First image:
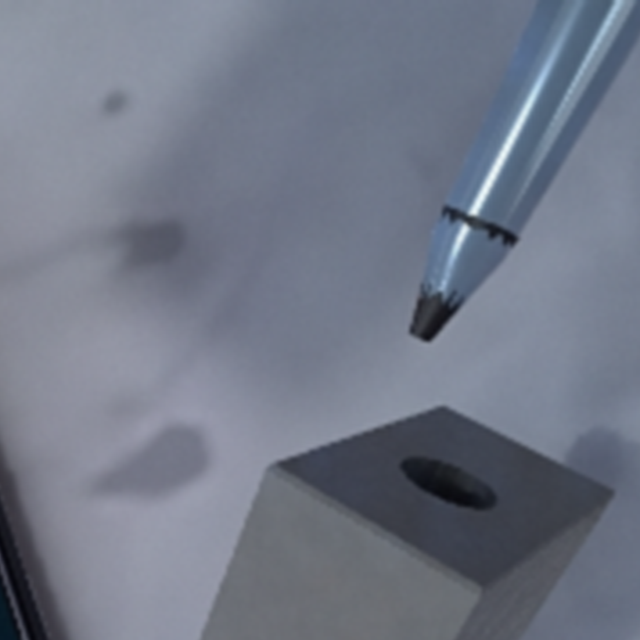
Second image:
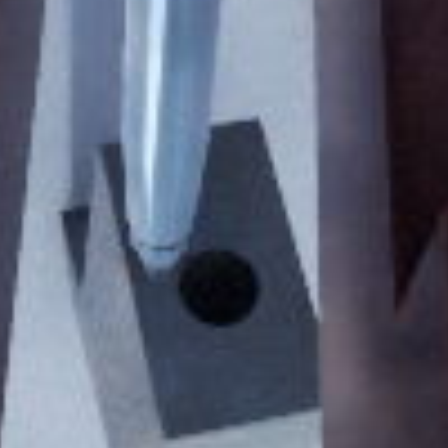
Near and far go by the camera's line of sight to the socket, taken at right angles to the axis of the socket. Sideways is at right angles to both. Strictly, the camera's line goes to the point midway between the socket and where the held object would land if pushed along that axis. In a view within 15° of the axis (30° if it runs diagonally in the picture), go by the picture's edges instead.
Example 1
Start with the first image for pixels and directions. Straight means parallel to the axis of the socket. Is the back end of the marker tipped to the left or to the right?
right
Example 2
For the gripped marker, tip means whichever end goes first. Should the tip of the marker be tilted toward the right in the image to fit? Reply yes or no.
yes
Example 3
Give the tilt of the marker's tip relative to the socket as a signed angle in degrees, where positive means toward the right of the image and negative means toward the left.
-3°
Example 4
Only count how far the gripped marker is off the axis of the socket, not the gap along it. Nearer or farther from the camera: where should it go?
nearer
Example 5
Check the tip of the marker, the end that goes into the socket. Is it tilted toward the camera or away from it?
Toward the camera
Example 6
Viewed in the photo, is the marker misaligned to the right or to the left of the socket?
Left
